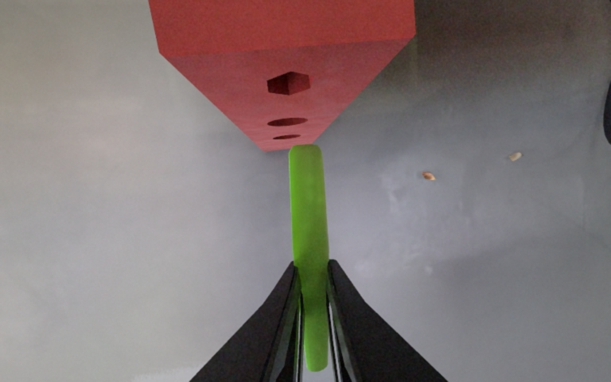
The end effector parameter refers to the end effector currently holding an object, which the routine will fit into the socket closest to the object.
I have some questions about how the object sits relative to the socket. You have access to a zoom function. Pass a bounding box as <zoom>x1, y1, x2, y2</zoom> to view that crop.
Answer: <zoom>180, 90, 400, 310</zoom>
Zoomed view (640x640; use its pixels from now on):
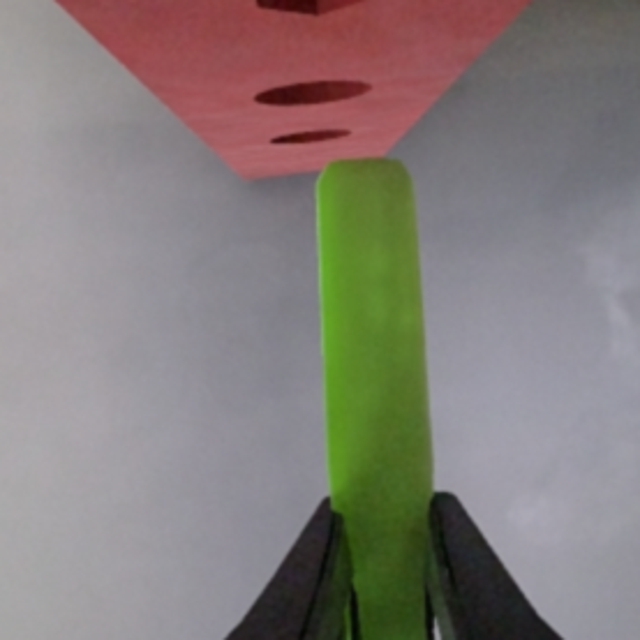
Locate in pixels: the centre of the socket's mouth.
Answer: (313, 93)
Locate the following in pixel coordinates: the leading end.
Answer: (364, 162)
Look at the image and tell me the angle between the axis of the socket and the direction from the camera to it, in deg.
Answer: 76.1 deg
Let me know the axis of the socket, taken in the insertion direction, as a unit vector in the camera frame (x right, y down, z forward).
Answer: [-0.14, -0.98, -0.12]
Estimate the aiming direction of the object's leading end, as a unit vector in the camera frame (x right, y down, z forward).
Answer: [-0.06, -1.00, -0.06]
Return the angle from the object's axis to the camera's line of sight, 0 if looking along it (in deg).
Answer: 80.2 deg
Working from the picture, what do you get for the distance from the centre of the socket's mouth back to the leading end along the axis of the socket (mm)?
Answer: 14 mm
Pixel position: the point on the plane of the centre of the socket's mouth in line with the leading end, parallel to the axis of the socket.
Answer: (352, 72)
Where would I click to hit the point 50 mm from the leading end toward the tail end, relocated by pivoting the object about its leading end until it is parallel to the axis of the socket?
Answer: (405, 461)
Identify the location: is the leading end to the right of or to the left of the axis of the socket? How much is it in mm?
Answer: Right, 7 mm
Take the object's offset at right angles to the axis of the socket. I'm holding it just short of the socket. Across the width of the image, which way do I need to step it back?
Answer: To the left.
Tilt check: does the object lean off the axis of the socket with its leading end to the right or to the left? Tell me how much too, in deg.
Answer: Right, 4.7 deg
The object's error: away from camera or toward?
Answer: Toward the camera.
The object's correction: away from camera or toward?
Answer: Away from the camera.
